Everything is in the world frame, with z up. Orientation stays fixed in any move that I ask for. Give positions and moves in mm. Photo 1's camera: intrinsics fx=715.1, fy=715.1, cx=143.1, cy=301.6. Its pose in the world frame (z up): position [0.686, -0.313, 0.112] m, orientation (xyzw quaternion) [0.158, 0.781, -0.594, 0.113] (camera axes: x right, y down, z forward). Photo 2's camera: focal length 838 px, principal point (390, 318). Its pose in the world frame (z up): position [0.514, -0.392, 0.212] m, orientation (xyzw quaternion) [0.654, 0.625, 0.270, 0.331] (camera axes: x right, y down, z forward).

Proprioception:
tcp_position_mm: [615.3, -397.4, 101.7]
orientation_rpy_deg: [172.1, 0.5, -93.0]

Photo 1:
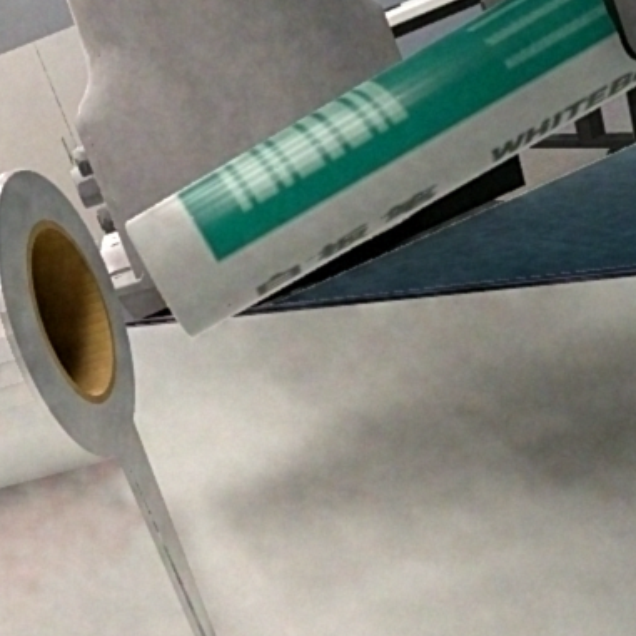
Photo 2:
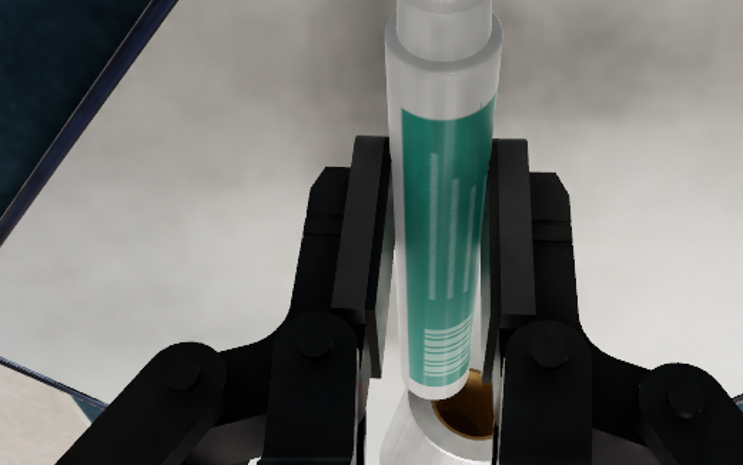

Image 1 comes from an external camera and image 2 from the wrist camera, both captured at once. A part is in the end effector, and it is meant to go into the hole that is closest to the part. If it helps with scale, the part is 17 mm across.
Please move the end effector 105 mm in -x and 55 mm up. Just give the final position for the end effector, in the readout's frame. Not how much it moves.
[510.3, -397.4, 156.7]

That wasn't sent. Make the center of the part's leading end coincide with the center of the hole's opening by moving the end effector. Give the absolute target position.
[625.5, -388.2, 104.6]
